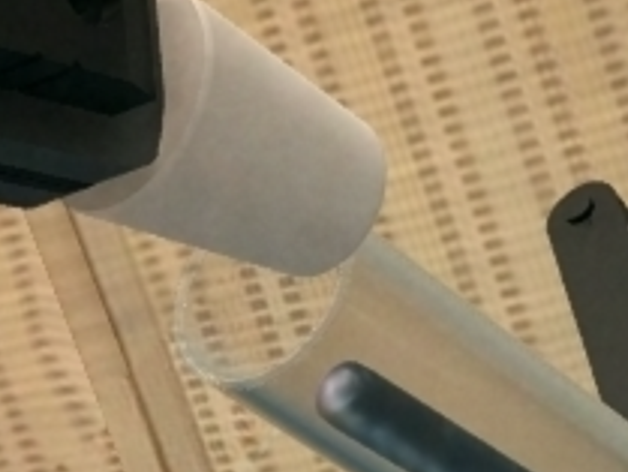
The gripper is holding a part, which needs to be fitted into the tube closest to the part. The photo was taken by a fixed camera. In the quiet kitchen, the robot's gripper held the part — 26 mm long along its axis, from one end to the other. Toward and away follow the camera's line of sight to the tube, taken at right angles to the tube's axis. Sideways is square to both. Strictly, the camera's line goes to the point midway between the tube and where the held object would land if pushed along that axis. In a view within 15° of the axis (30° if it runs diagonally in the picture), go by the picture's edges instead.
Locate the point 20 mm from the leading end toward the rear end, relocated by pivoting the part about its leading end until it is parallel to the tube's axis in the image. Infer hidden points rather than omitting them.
[192, 94]
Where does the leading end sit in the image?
[329, 200]
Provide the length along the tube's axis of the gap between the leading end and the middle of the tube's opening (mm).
5 mm
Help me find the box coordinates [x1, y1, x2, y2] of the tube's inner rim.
[180, 194, 338, 374]
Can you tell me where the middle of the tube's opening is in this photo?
[258, 283]
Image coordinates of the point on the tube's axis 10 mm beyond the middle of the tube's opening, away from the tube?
[192, 236]
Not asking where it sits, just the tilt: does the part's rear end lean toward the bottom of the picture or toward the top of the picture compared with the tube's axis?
Down
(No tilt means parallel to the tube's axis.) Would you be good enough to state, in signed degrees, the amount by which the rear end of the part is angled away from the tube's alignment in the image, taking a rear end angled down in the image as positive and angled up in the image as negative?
+8°
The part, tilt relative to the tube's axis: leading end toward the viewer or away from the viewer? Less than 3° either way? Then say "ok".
ok
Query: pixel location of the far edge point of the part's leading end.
[285, 168]
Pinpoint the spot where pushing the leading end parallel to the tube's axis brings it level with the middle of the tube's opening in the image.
[363, 226]
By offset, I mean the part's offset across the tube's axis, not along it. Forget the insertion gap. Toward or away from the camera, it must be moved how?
Away from the camera
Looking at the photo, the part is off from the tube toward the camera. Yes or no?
Yes
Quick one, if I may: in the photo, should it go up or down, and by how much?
Down, 10 mm
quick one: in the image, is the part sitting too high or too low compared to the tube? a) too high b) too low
a
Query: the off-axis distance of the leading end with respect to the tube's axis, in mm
12 mm
